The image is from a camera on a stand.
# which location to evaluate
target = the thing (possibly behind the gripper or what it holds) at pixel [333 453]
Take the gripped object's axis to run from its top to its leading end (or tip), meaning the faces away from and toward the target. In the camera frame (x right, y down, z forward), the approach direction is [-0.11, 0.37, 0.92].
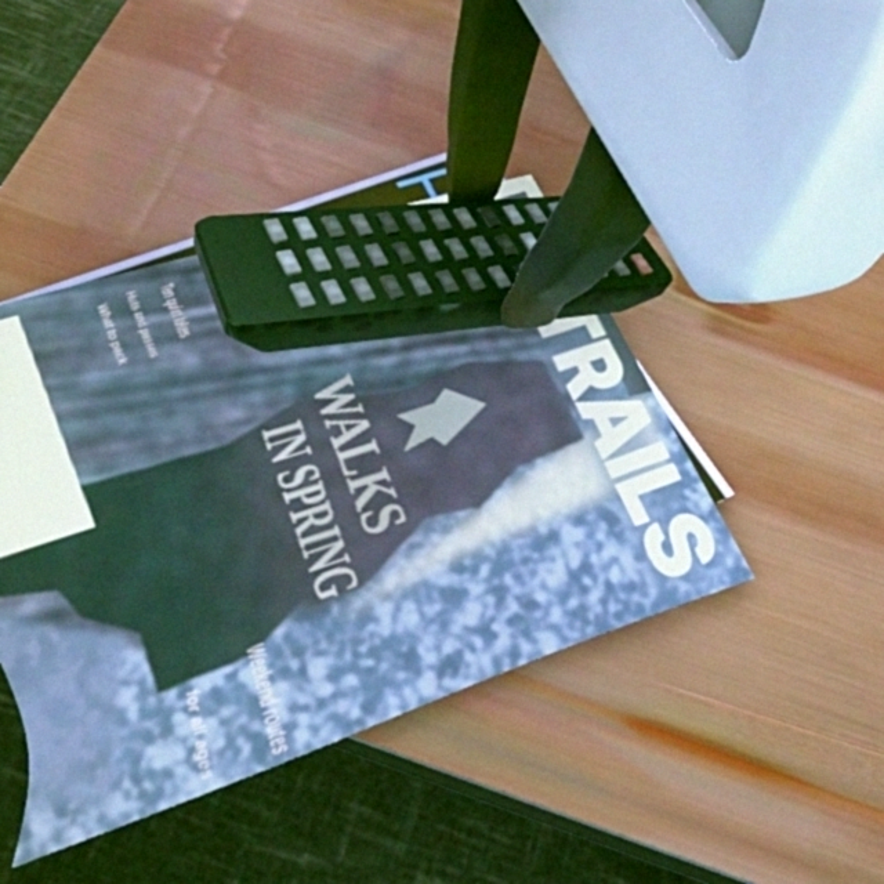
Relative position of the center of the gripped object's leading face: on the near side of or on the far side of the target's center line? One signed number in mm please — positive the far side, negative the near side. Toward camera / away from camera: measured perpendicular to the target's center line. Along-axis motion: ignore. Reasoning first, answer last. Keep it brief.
Leading end at (444, 286), target at (333, 453)
Gap along the axis ≈ 71.9 mm
Pushed straight on, it lands at (424, 378)
Its miss has a component of 86.1 px to the far side
Scale that way ≈ 2.23 px/mm
Offset = 86.1 / 2.23 = 38.6 mm
Answer: 38.6
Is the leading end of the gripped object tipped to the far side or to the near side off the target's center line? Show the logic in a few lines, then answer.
If it were straight, the gripped object would be seen about 33° from end-on
It's seen about 45° from end-on
Its top leans 45 - 33 = 12° to the far side, so its leading end points to the near side
Answer: near side
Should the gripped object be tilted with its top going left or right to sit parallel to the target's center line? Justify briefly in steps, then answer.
Leading end at (444, 286)
10 mm back along its center line: (452, 267)
If it were straight, that would be at (447, 270)
The difference has a component of 4.5 px right
At about 2.97 px/mm, that's 4.5 / 2.97 = 1.5 mm
Its top leans asin(1.5 / 10) = 9° that way, so its leading end points left
Answer: left
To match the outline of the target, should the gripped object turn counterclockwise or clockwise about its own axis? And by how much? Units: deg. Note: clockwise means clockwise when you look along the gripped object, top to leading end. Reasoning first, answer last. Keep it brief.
Across its leading end, its midline runs from (231, 308) to (618, 269)
Matched to the target, that would run from (233, 313) to (615, 264)
So it's rolled about 2° clockwise
Answer: counterclockwise, 2°
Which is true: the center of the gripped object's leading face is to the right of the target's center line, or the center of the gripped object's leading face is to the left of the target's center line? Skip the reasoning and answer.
right
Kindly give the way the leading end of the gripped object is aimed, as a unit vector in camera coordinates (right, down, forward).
[-0.28, 0.52, 0.81]
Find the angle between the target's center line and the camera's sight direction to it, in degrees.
21°
